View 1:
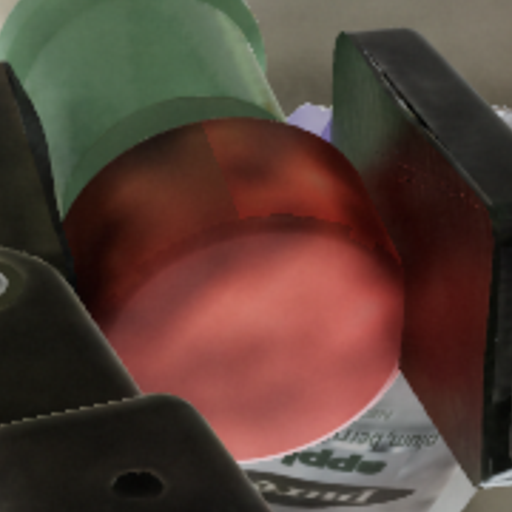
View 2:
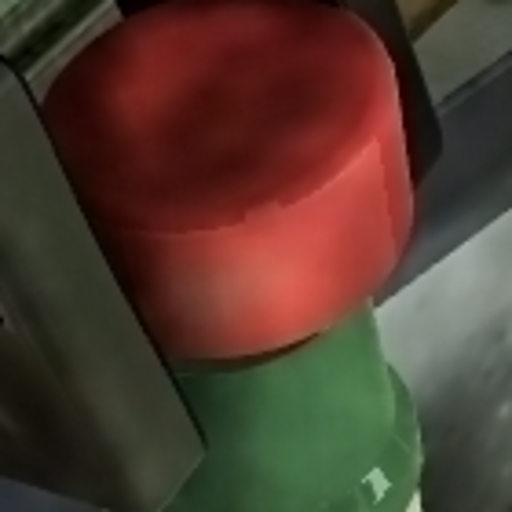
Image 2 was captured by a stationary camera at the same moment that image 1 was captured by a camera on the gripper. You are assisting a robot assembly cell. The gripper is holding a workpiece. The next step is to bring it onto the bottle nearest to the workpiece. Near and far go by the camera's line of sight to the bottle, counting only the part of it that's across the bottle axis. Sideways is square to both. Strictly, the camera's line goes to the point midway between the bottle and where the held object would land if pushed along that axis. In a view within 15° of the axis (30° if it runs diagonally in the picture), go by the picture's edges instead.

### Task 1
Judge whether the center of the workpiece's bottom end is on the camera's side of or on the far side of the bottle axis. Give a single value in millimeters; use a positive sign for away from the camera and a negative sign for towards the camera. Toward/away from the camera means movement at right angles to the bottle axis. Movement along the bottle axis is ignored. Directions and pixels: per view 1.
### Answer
1.9
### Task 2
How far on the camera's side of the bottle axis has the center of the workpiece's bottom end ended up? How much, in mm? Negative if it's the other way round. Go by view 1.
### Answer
-1.9
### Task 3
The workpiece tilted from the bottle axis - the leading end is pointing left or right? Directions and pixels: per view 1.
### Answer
right
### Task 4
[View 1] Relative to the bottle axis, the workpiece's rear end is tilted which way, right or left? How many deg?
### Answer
2° left
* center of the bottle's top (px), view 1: (185,201)
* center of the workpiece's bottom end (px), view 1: (212,244)
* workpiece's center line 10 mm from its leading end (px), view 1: (243,323)
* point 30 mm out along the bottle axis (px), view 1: (289,442)
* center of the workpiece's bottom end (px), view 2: (238,228)
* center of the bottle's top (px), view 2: (223,273)
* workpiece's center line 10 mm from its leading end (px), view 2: (214,128)
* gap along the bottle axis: 4.2 mm
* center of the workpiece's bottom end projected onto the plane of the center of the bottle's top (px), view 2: (249,268)
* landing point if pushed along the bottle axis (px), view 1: (199,215)
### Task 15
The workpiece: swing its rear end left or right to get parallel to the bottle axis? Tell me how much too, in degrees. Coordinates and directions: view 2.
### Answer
1° left
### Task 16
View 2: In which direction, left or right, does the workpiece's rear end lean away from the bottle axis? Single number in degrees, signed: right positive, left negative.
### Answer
1
